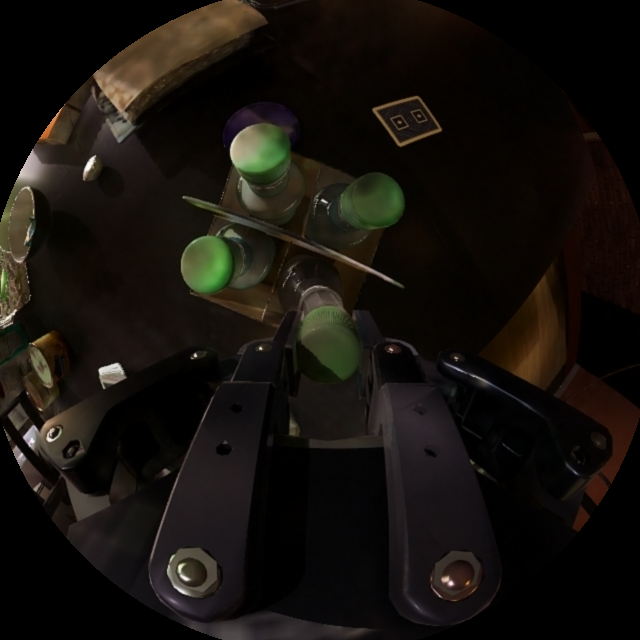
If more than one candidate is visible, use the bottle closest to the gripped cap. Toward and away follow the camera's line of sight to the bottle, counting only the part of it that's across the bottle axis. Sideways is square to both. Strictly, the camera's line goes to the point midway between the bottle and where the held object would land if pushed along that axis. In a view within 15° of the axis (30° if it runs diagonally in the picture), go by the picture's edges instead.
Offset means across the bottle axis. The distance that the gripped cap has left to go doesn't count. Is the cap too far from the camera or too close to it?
Too far from the camera, by 4 mm.

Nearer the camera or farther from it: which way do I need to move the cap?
Nearer the camera.

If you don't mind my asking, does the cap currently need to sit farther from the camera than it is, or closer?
closer

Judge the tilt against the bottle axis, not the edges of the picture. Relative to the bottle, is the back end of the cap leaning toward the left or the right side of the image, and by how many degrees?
Toward the left side, 9 degrees

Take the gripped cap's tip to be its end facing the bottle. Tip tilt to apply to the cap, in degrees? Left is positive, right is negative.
+9°

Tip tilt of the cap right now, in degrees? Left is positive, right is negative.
-9°
